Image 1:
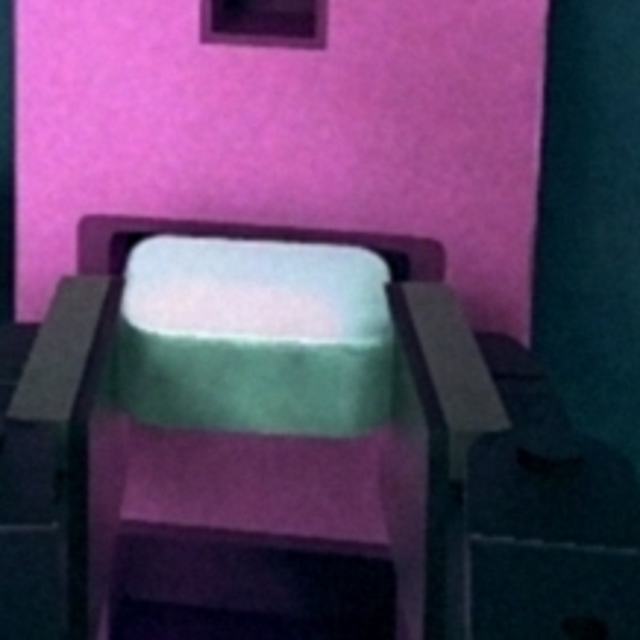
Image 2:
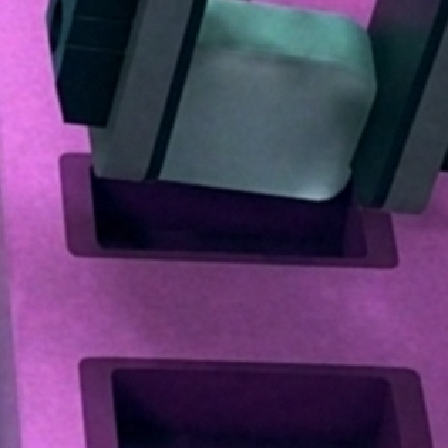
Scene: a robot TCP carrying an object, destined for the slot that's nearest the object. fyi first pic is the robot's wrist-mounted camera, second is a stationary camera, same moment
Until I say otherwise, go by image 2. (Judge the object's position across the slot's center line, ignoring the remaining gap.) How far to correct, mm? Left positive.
-0.6 mm
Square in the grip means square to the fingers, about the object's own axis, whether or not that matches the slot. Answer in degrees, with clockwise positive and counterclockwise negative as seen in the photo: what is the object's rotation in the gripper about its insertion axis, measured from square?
+1.8°
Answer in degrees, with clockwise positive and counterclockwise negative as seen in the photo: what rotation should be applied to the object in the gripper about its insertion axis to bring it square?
-1.8°
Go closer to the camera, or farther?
Closer.
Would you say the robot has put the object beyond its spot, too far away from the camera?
Yes
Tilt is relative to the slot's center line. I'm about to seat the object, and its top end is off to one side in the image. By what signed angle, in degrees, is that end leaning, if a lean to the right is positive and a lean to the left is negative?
5.4°
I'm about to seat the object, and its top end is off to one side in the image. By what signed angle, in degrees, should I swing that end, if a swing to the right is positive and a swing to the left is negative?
-5.4°
